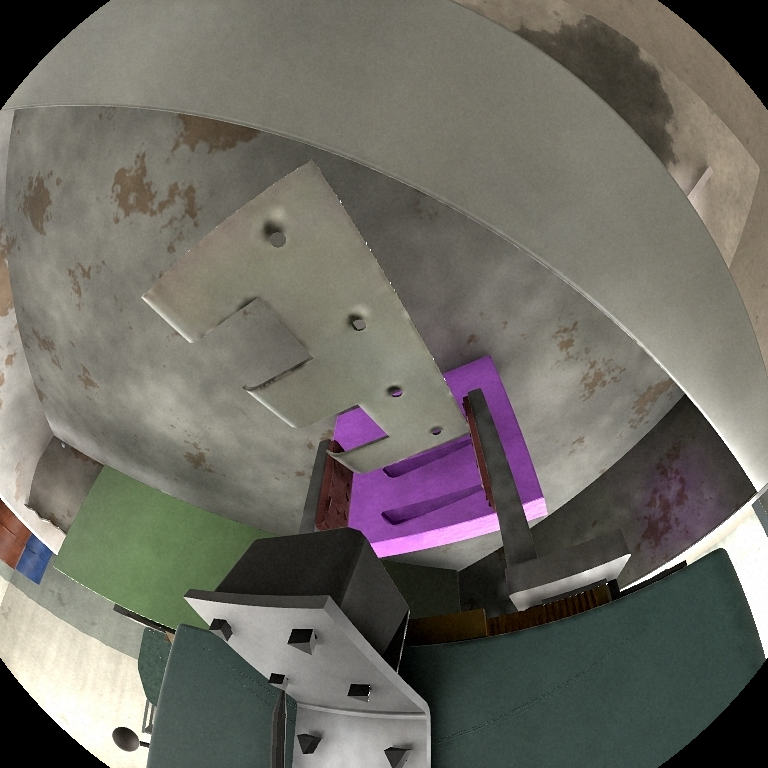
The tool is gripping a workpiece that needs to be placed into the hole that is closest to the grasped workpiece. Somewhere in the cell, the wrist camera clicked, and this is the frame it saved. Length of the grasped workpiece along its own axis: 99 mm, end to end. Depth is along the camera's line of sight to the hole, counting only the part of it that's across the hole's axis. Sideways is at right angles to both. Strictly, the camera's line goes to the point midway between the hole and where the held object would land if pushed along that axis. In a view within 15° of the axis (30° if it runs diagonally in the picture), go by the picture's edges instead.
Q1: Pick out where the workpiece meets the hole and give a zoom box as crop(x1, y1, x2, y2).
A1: crop(150, 190, 620, 660)
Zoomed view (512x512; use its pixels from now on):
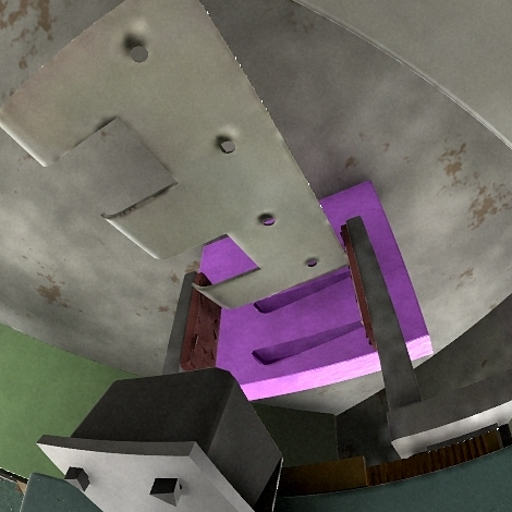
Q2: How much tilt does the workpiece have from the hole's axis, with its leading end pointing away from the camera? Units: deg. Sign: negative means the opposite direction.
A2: 11.5
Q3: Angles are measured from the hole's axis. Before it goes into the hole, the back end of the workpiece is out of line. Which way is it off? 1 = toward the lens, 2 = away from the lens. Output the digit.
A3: 1
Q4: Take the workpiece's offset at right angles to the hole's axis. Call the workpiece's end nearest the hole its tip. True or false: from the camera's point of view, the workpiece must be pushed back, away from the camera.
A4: False
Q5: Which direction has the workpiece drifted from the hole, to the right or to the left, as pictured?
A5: It has drifted to the right.
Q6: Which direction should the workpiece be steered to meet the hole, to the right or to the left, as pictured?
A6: It should be steered to the left.
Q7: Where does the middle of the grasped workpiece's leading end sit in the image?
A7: (281,289)
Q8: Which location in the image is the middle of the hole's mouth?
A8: (312,344)
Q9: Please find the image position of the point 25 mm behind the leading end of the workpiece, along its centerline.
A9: (248,256)
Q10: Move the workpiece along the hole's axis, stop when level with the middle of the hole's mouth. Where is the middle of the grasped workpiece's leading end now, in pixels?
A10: (314,331)
